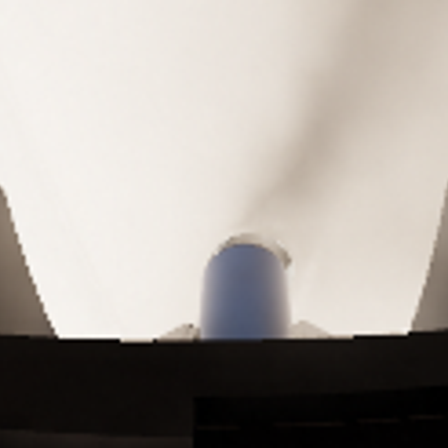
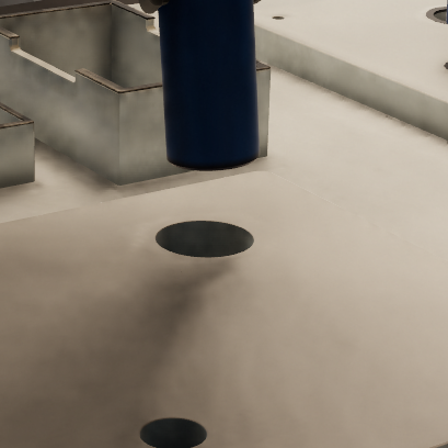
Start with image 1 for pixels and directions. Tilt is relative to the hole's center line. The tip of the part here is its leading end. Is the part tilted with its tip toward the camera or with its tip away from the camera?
It's tilted 4° with its tip toward the camera.

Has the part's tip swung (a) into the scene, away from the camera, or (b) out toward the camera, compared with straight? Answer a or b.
b

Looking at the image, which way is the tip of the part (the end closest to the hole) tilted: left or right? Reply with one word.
left

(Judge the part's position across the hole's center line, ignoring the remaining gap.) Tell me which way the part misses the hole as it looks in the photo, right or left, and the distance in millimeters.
Left, 0.8 millimeters

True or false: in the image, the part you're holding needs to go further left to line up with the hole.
False

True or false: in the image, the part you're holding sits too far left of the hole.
True

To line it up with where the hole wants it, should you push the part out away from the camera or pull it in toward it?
Push out
